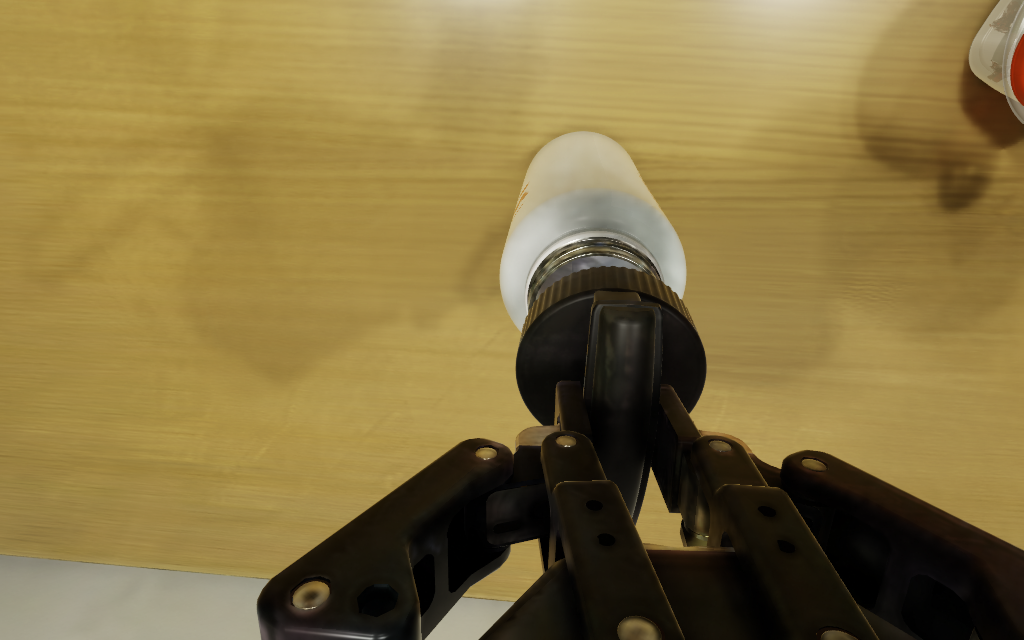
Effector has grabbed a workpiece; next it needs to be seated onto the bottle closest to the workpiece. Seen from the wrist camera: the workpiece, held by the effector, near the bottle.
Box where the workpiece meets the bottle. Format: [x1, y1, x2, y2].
[450, 160, 790, 500]
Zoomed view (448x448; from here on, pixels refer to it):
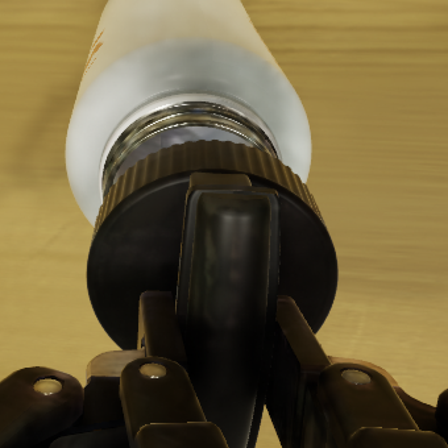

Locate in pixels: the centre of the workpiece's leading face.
(205, 244)

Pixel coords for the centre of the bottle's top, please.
(193, 205)

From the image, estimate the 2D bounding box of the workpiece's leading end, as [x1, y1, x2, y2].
[93, 138, 322, 335]

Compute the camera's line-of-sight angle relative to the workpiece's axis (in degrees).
30

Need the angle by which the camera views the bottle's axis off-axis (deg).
27

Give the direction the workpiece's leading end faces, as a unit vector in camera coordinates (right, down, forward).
[0.11, -0.45, 0.89]

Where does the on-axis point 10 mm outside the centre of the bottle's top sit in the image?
(194, 220)

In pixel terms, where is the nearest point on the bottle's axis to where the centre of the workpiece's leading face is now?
(196, 236)

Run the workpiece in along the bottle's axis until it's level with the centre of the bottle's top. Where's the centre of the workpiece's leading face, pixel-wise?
(201, 213)

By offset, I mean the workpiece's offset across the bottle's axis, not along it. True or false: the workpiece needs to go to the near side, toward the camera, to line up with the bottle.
True

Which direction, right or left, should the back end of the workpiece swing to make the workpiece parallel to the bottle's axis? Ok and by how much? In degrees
1° right

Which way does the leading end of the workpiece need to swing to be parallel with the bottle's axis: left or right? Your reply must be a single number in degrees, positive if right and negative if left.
-1
